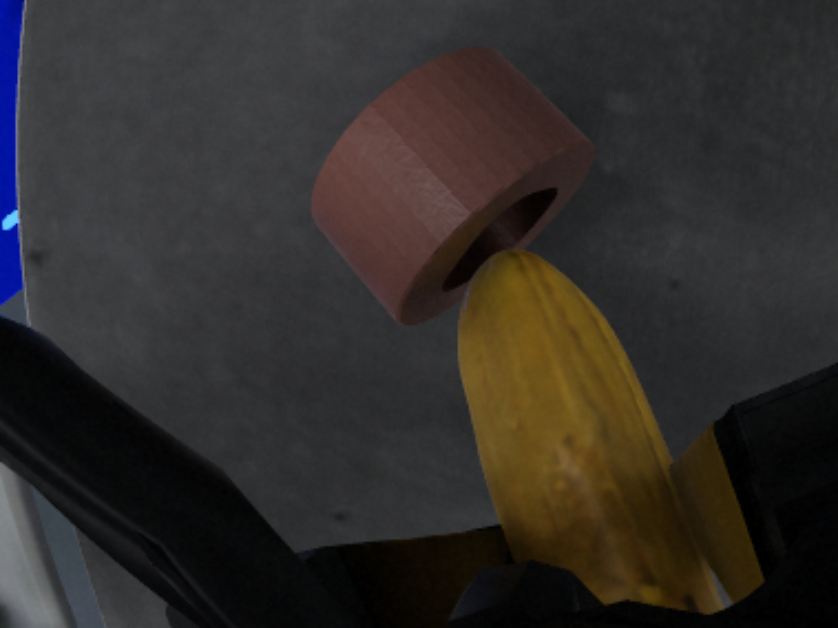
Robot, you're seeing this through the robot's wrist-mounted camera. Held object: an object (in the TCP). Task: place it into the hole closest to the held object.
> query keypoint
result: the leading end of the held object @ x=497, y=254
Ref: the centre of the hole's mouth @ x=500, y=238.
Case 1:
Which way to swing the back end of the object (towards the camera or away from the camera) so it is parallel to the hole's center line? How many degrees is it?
10° away
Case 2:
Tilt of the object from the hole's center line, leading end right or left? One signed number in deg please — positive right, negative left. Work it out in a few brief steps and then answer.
Leading end at x=497, y=254
50 mm back along its center line: x=581, y=471
If it were straight, that would be at x=652, y=423
The difference has a component of 81.6 px left
At about 4.75 px/mm, that's 81.6 / 4.75 = 17.2 mm
Its back end leans asin(17.2 / 50) = 20° that way, so its leading end points right
Final answer: +20
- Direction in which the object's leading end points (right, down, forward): [-0.36, -0.90, 0.25]
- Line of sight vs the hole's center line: 78°
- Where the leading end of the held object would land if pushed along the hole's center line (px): x=488, y=244
